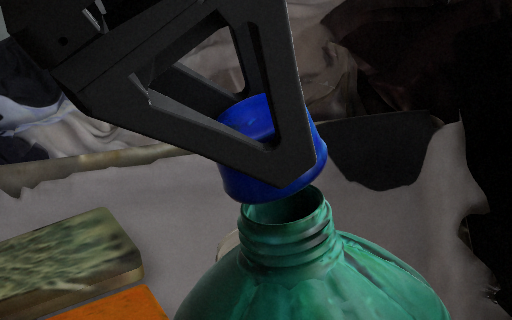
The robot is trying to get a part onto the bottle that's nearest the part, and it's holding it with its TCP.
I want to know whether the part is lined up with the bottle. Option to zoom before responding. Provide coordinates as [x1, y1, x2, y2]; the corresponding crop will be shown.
[200, 70, 410, 280]
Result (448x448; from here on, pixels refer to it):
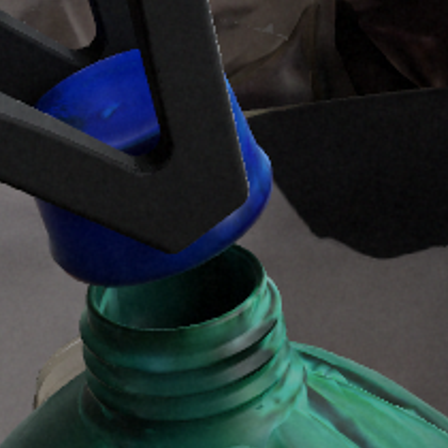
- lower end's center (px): (163, 216)
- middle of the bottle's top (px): (175, 283)
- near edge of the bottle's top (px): (182, 331)
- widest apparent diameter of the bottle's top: 184 px
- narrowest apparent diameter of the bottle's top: 94 px
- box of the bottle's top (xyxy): [84, 235, 266, 333]
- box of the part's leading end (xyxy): [54, 146, 274, 289]
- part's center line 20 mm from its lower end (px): (116, 105)
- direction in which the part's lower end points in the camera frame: [0.35, 0.80, 0.49]
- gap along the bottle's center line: 11.5 mm
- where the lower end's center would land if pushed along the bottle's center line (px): (174, 282)

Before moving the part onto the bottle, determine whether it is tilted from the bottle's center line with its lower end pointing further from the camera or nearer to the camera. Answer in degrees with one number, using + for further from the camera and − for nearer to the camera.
0.9

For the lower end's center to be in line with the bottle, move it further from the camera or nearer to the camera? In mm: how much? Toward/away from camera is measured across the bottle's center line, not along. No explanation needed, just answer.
nearer, 0.4 mm

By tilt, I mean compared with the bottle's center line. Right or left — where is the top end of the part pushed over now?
It is pushed over to the left.

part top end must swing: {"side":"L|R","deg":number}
{"side":"R","deg":12.0}
